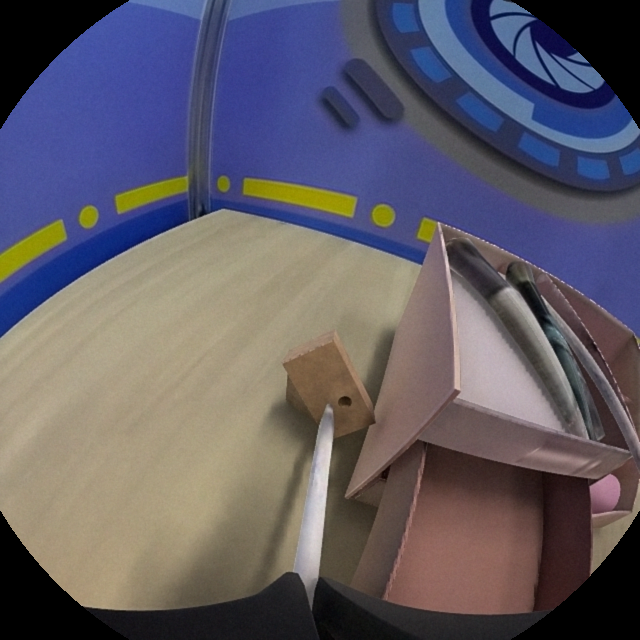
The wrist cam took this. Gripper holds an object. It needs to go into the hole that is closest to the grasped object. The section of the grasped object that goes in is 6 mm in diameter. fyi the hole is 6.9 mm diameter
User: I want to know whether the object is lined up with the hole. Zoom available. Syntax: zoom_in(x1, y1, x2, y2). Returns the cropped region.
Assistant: zoom_in(270, 370, 370, 470)
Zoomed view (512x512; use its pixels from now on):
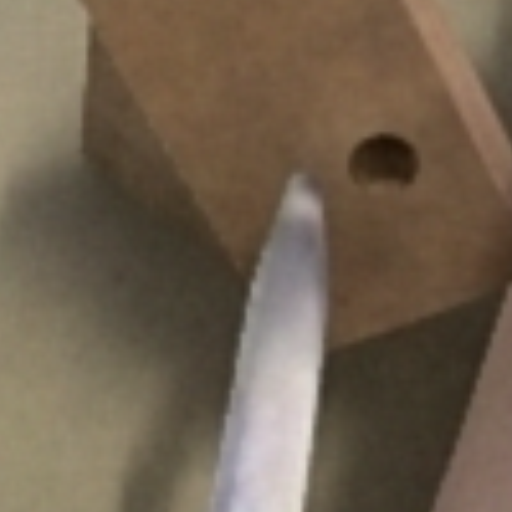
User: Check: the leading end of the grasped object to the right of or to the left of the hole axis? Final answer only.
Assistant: Left
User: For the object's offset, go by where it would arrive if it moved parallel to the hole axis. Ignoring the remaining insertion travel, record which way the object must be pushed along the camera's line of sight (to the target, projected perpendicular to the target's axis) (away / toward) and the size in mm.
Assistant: Toward, 2 mm
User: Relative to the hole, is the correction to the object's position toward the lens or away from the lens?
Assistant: Toward the lens
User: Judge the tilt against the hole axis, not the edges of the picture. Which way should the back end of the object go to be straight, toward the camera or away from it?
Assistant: Toward the camera, by 7°.
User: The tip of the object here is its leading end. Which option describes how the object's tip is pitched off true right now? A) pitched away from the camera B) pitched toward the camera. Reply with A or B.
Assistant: B
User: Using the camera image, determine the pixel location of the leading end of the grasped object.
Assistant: (304, 186)
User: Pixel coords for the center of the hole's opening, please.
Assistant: (383, 164)
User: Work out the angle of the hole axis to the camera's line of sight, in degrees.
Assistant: 31°
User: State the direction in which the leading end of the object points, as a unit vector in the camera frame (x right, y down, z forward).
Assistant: [0.11, -0.33, 0.94]
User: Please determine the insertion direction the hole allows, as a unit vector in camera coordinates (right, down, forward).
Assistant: [0.09, -0.21, 0.97]
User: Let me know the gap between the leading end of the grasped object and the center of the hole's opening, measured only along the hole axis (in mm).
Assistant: 1 mm
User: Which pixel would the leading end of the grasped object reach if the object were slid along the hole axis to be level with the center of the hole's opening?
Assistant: (305, 180)
